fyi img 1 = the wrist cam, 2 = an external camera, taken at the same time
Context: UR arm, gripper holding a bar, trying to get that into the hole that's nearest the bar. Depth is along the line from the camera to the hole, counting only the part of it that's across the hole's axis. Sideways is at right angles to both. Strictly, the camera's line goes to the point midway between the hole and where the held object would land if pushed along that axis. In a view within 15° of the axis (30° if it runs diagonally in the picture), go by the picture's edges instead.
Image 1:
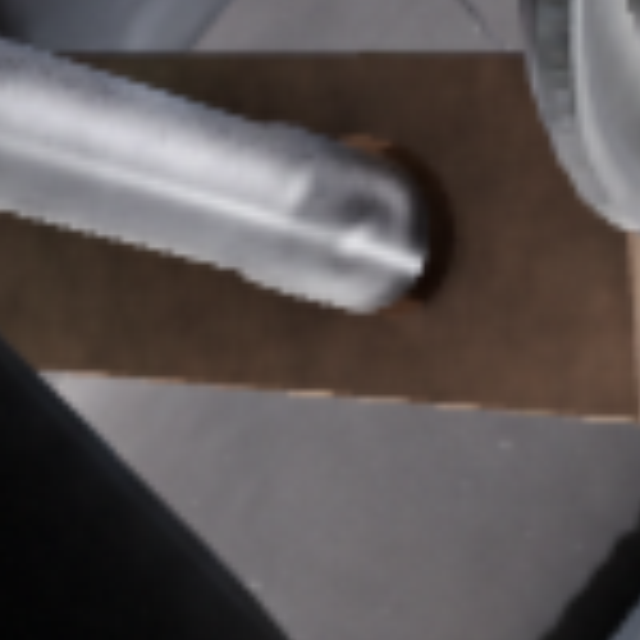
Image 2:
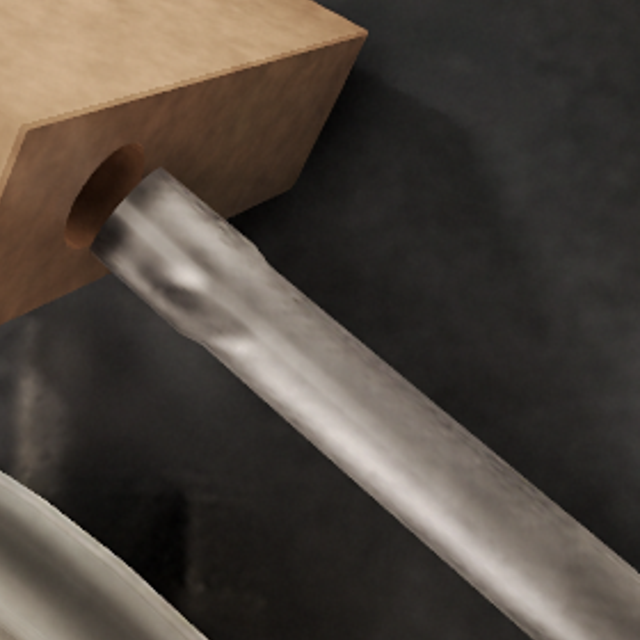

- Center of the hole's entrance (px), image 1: (374, 221)
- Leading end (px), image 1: (363, 226)
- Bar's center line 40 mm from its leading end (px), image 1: (70, 137)
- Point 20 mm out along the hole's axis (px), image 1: (264, 226)
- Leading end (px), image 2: (126, 210)
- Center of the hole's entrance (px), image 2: (107, 198)
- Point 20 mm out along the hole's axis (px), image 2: (249, 301)
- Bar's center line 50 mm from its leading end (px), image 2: (511, 545)
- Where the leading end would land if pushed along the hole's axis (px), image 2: (106, 196)
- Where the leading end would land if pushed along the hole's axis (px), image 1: (378, 226)
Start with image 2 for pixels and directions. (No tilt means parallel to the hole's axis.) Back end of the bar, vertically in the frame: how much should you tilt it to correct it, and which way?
5°, up
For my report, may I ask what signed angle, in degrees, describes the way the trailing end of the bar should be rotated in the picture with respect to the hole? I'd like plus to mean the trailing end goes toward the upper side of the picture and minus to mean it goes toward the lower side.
+5°
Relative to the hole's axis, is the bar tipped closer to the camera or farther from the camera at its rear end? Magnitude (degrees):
Farther, 12 deg
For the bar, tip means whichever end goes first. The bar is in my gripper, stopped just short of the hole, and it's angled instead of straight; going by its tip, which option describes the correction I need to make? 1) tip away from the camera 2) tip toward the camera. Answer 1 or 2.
1
